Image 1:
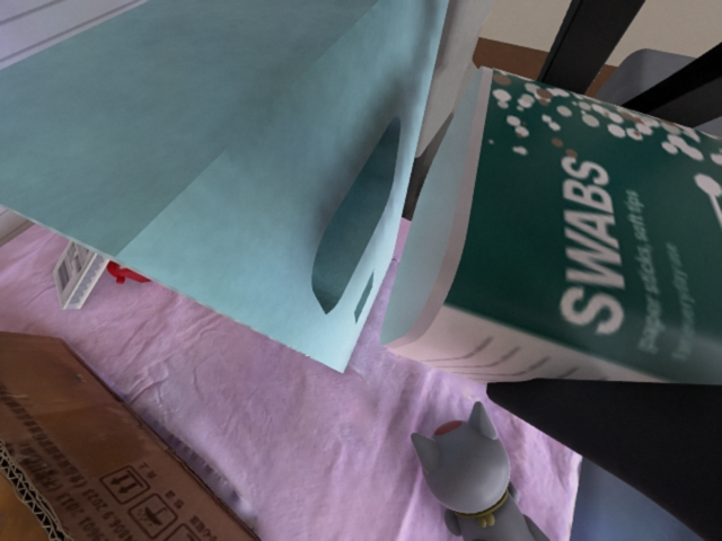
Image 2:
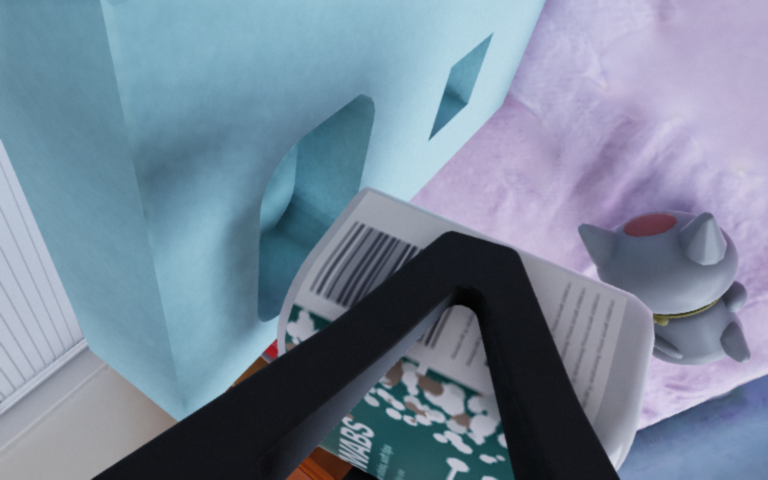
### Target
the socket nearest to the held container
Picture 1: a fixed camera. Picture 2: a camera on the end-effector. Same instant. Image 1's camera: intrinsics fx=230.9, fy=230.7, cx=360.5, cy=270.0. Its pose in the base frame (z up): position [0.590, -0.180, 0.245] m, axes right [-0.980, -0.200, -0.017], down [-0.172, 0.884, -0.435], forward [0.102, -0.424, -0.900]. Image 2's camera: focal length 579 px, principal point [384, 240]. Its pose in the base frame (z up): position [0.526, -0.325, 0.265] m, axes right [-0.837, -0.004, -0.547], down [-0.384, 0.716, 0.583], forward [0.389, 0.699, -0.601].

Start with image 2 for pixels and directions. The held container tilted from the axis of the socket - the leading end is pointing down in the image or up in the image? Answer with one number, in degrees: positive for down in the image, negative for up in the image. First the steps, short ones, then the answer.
Leading end at [328, 315]
30 mm back along its center line: [447, 371]
If it were straight, that would be at [437, 390]
The difference has a component of 21.3 px up in the image
At about 4.58 px/mm, that's 21.3 / 4.58 = 4.7 mm
Its rear end leans asin(4.7 / 30) = 9° that way, so its leading end points down in the image
Final answer: 9

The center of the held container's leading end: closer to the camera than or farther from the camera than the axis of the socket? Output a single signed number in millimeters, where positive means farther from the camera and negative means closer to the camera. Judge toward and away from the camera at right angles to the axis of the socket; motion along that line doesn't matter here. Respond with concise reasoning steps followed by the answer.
Image 2: leading end at [328, 315], socket at [314, 218]
Image 1: leading end at [425, 213], socket at [364, 218]
Let g be the gap along the axis, d the offset away from image 2's camera, and s the offset downward in image 2
s ≈ 17.5 mm
In image 2 it looks 15.0 mm out along the axis: 0.94 g + 0.35 d - 0.02 s = 15.0
In image 1 it looks -5.6 mm across the axis (down is positive): 1.0 d - 0.06 s = -5.6
Solving: g = 18.0 mm, d = -4.6 mm
Final answer: -4.6

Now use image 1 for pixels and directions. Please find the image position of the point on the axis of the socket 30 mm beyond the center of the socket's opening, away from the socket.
[454, 248]

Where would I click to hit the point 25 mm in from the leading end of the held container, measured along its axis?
[526, 246]

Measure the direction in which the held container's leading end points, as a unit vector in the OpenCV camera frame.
[-0.94, -0.33, 0.03]

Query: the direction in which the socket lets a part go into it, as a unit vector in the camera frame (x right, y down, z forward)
[-0.92, -0.35, 0.19]

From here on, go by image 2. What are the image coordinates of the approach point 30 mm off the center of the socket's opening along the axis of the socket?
[414, 282]

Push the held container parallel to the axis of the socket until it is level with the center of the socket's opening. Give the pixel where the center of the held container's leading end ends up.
[268, 273]

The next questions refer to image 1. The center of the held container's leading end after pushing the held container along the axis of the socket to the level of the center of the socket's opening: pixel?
[355, 191]

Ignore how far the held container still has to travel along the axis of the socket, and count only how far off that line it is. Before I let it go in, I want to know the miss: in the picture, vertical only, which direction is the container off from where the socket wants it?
Up
